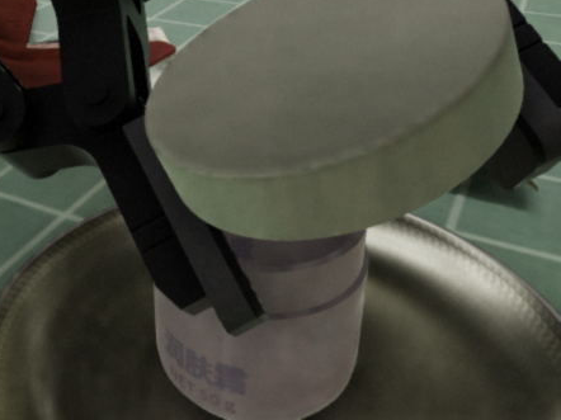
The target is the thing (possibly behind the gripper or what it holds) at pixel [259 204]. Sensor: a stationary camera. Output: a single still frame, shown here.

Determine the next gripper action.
Tilt the held lid's tail end 21 degrees right and 9 degrees away from the camera, pivoting on its lower end. Shift the held lid 12 mm left and 29 mm away from the camera. Then guide it straight on.
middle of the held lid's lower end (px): (330, 112)
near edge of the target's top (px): (251, 272)
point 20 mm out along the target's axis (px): (262, 122)
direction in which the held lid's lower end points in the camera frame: [0.42, 0.77, 0.47]
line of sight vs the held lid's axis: 56 degrees
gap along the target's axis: 37 mm
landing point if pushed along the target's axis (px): (315, 299)
